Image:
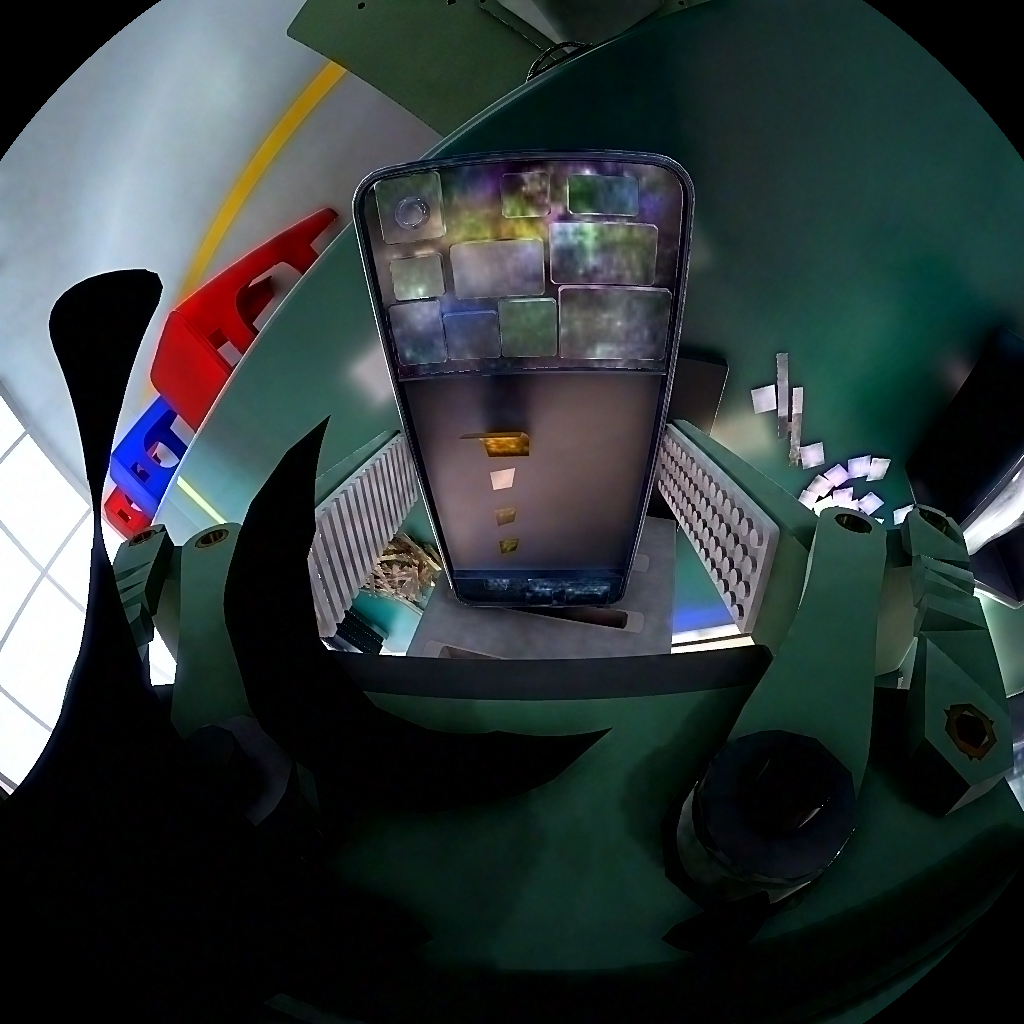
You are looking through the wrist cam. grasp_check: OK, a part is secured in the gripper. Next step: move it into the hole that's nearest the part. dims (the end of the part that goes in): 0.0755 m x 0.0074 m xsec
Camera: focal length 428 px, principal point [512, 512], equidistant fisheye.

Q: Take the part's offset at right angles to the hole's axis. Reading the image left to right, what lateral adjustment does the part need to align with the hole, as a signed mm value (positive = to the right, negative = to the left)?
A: +1.7 mm

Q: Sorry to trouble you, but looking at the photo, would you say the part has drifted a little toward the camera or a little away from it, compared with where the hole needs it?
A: away

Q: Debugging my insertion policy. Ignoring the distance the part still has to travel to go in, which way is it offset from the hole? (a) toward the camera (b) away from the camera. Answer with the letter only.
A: b

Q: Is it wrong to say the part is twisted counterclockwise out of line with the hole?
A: No
